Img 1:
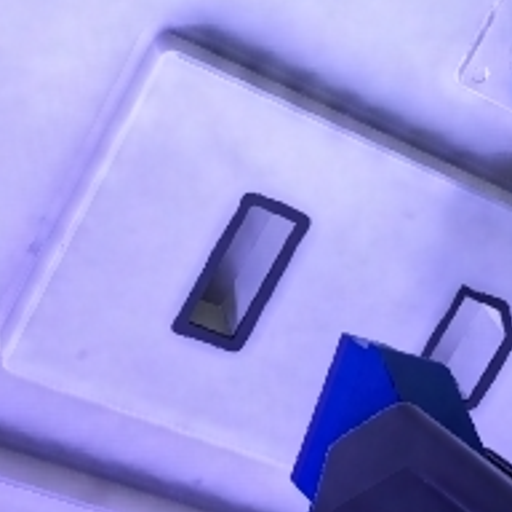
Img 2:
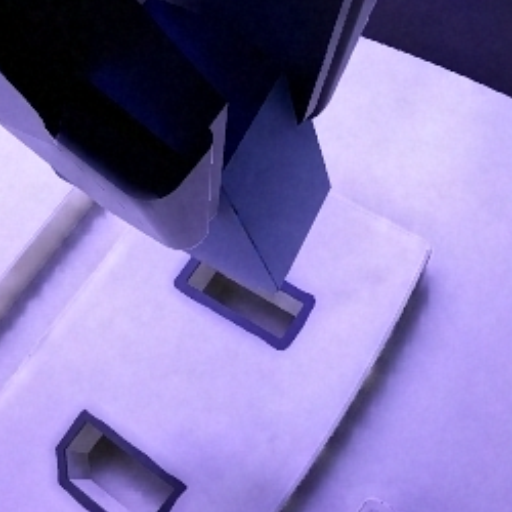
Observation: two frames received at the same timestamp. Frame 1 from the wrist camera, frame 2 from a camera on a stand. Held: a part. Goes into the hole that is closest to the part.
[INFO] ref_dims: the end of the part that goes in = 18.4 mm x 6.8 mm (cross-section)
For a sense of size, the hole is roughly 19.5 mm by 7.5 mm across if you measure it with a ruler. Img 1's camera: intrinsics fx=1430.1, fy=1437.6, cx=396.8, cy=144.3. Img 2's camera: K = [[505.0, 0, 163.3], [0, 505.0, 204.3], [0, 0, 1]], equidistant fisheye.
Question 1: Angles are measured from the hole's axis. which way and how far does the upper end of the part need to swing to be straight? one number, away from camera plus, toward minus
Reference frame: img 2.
+12°
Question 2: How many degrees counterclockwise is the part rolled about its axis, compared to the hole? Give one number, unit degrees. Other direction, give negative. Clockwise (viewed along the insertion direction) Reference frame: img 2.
+5
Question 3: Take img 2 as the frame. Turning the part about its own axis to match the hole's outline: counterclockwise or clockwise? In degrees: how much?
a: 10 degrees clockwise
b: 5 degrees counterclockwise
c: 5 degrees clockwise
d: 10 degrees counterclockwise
c
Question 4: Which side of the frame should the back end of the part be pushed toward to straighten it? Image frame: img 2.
Left
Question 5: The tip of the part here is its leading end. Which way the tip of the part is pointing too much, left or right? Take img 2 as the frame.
It points too much to the left.
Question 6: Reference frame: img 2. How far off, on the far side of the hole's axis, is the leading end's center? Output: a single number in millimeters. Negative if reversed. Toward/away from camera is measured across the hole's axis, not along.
-4
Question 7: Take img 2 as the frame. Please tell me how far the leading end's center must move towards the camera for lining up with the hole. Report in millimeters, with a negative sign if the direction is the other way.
-4
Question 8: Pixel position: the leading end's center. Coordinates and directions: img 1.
(339, 412)
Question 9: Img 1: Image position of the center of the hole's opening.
(242, 273)
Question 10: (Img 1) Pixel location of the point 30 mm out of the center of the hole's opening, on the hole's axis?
(288, 381)
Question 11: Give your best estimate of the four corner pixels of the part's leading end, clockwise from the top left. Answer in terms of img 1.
(342, 331), (390, 345), (337, 490), (288, 479)
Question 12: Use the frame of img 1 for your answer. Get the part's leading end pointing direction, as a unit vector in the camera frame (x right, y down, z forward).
[-0.43, -0.17, 0.89]
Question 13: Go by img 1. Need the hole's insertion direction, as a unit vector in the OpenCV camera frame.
[-0.28, -0.35, 0.89]
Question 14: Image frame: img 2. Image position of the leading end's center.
(192, 220)
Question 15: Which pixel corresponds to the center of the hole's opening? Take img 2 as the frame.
(243, 292)
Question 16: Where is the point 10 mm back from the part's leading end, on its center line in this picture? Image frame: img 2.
(190, 181)
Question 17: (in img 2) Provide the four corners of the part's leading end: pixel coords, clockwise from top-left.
(133, 154), (288, 234), (257, 292), (100, 205)
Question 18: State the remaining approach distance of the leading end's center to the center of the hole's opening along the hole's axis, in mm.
35 mm
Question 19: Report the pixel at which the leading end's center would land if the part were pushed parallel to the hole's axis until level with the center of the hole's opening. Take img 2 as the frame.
(229, 321)
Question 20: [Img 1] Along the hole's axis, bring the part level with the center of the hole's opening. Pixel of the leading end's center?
(278, 282)
